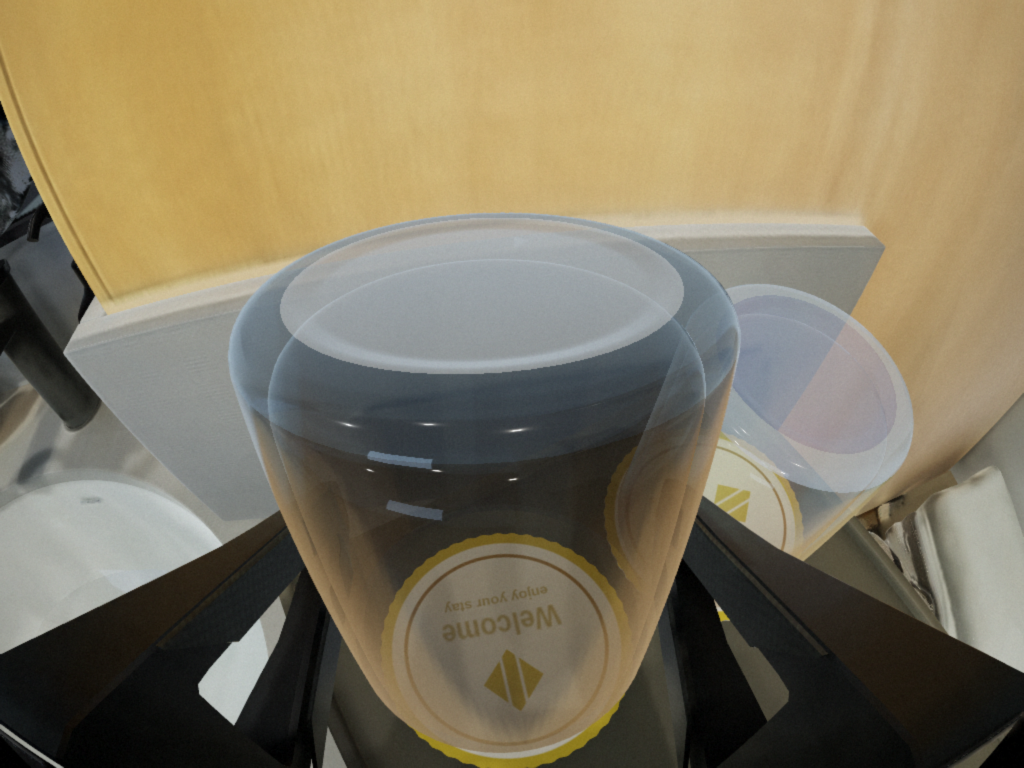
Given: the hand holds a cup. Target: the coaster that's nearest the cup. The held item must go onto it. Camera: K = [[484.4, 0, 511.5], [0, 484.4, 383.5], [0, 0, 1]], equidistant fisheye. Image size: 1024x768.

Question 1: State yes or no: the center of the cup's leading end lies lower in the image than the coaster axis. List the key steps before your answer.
Leading end at (500, 611), coaster at (505, 647)
Gap along the axis ≈ 36.5 mm
Pushed straight on, it lands at (504, 637)
Its miss has a component of 9.7 px toward the top of the picture
Scale that way ≈ 3.03 px/mm
Offset = 9.7 / 3.03 = 3.2 mm
Answer: No

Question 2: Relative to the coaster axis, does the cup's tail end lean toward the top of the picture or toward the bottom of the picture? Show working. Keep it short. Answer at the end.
Leading end at (500, 611)
50 mm back along its center line: (490, 466)
If it were straight, that would be at (488, 536)
The difference has a component of 75.8 px toward the top of the picture
At about 5.54 px/mm, that's 75.8 / 5.54 = 13.7 mm
Its tail end leans asin(13.7 / 50) = 16° that way, so its leading end points toward the bottom of the picture
Answer: Up
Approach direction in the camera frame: [0.01, 0.65, 0.76]
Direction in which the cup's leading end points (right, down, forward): [0.01, 0.83, 0.56]
